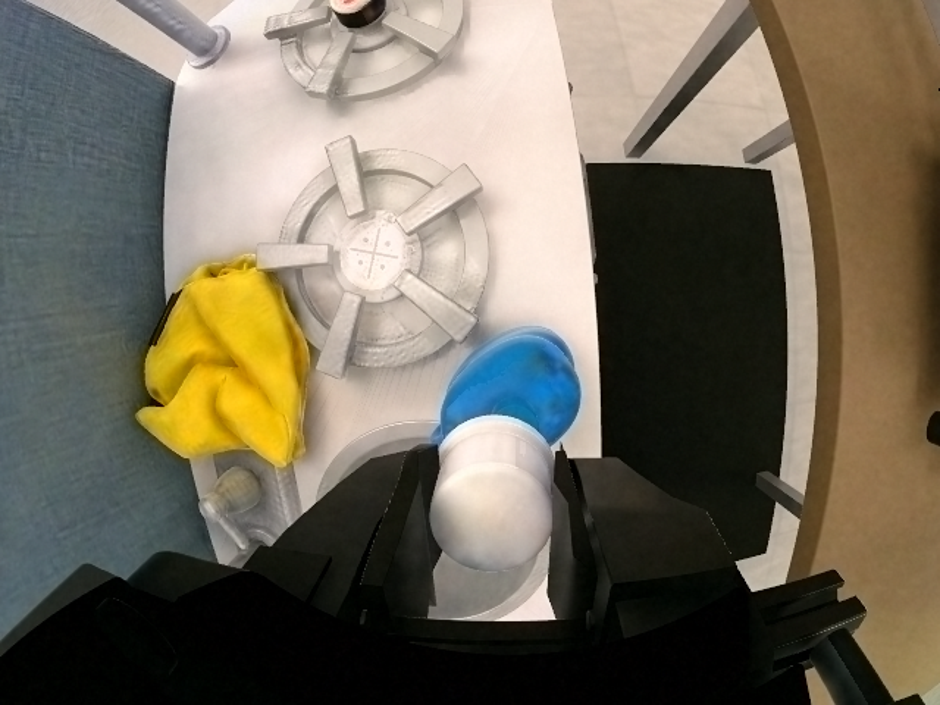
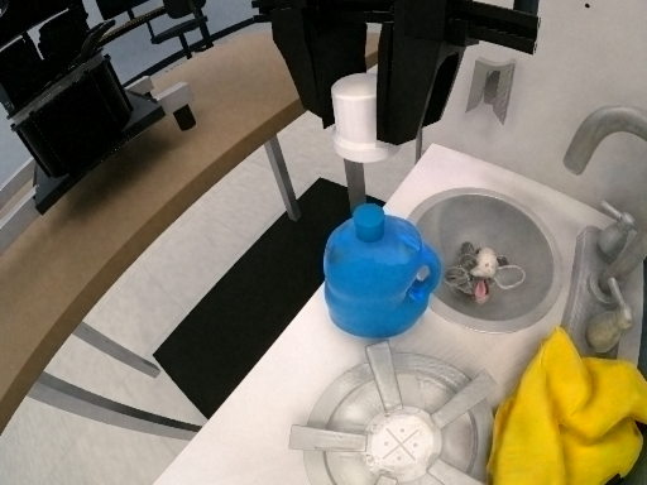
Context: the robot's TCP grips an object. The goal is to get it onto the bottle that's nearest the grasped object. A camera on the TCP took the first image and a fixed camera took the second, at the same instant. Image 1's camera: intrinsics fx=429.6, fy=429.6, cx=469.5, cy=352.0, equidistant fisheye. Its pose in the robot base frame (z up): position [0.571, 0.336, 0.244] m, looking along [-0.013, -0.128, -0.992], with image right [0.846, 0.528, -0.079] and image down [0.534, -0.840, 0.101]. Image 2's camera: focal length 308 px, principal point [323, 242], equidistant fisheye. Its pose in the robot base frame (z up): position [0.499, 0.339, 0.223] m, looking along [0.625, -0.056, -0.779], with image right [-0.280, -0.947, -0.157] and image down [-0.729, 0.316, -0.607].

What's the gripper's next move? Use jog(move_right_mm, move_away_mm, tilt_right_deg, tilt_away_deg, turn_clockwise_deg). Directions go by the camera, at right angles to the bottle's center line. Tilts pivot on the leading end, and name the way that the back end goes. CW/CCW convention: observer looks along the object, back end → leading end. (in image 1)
jog(4.9, 3.1, 0, 2, 0)
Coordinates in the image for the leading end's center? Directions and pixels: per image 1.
[494, 473]
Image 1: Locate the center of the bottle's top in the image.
[514, 428]
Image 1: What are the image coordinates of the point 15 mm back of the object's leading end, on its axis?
[492, 501]
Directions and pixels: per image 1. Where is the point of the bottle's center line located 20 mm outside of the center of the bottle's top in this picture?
[515, 449]
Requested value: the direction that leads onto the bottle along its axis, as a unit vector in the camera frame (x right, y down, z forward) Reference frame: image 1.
[0.08, -0.10, 0.99]
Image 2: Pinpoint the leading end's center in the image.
[368, 141]
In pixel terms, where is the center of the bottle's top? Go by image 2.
[368, 214]
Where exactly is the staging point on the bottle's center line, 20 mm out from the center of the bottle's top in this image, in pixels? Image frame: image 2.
[366, 182]
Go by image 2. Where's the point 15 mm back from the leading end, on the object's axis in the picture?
[364, 106]
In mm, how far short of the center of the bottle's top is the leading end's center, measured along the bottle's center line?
45.0 mm
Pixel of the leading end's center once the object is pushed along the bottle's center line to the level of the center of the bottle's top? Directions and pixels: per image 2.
[373, 222]
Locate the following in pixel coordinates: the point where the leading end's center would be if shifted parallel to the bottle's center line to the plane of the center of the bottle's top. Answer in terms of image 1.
[498, 419]
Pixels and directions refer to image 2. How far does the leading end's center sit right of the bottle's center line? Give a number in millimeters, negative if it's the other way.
2.1
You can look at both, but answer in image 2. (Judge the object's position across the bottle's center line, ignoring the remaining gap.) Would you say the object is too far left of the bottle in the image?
No
